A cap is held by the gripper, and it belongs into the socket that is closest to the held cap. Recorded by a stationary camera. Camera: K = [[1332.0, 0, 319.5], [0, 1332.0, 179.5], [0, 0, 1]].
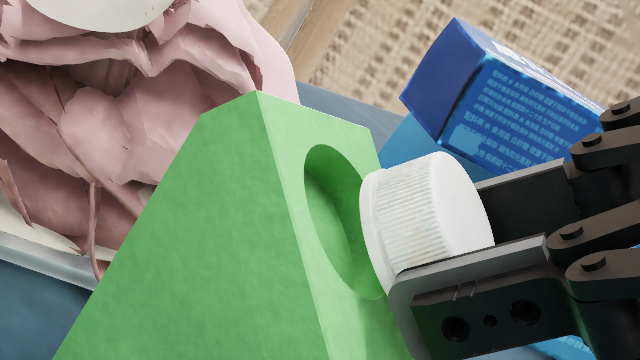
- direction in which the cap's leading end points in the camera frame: [-0.86, 0.32, 0.39]
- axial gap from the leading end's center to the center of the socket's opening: 5.6 mm
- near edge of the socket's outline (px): [315, 232]

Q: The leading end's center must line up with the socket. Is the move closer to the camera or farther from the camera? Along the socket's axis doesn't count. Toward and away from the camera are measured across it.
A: closer
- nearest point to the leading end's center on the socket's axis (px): [369, 213]
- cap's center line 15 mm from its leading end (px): [453, 228]

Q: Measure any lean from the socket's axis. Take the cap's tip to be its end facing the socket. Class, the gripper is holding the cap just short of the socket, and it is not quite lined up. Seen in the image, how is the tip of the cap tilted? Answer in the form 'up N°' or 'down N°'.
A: up 2°

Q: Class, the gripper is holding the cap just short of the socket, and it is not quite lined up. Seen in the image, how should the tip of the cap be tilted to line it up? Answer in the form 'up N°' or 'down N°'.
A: down 2°
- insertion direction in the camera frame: [-0.85, 0.35, 0.40]
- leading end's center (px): [397, 247]
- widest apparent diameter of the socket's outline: 165 px
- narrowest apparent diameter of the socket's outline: 65 px
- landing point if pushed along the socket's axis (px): [377, 254]

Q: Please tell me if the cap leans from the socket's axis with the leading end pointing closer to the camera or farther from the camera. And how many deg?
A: 0°
